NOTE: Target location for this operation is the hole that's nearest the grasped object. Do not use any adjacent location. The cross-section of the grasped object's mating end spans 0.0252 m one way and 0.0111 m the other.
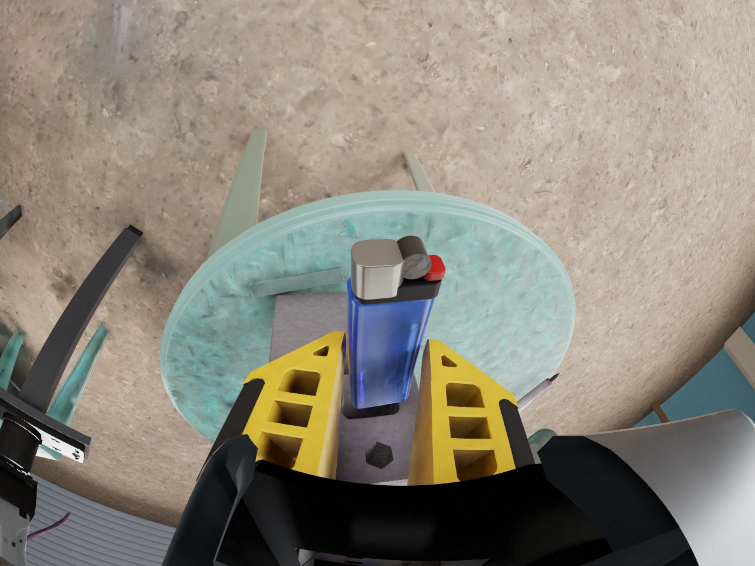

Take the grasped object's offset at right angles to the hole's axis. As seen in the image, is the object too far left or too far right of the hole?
Too far right

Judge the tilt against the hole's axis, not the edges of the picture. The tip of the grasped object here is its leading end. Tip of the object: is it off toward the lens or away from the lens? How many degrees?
Away from the lens, 7°

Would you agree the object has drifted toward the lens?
Yes

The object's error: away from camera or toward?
Toward the camera.

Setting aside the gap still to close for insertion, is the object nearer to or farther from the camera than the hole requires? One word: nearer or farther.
nearer

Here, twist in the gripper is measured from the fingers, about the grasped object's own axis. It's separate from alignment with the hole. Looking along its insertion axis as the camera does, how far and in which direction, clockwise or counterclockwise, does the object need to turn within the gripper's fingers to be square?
It needs to turn 14° clockwise in the fingers.

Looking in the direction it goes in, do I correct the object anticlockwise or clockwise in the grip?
clockwise

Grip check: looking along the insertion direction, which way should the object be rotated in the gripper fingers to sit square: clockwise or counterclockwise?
Clockwise
